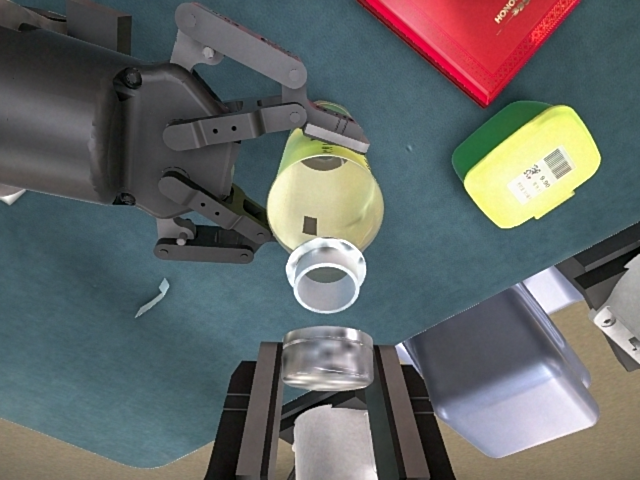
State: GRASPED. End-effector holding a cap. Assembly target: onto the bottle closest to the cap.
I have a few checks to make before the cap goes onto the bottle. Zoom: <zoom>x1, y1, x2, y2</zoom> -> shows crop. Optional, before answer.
<zoom>230, 200, 450, 420</zoom>
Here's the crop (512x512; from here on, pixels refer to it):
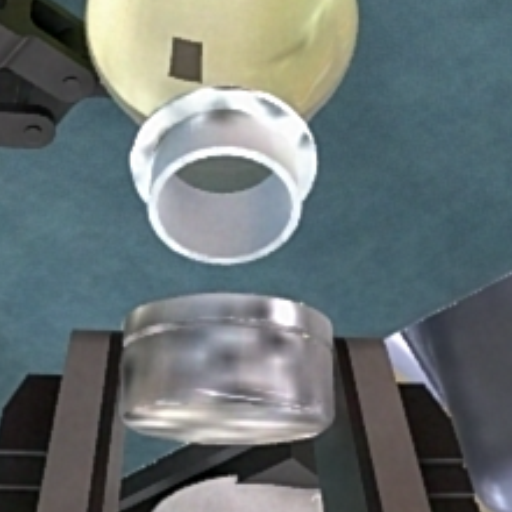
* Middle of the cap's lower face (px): x=226, y=328
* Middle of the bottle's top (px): x=224, y=209
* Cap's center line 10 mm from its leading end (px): x=226, y=406
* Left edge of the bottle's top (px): x=146, y=212
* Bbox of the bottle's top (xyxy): [147, 148, 301, 265]
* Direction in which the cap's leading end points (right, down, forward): [0.02, -0.83, 0.56]

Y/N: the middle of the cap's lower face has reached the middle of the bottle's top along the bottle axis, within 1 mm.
No
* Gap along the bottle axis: 24.0 mm
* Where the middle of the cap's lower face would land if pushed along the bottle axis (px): x=223, y=208

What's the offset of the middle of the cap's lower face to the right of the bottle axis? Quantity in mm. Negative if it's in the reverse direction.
-0.2

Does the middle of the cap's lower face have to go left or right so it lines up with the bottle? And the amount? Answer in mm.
Right, 0.2 mm

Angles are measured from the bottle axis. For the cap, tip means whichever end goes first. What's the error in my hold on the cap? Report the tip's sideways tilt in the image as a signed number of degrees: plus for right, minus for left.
2.0°

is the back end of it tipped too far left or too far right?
left

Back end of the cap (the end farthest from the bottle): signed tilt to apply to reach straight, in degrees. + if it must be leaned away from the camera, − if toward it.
-22.8°

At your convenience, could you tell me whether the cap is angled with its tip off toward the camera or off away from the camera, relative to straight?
Toward
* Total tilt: 22.9°
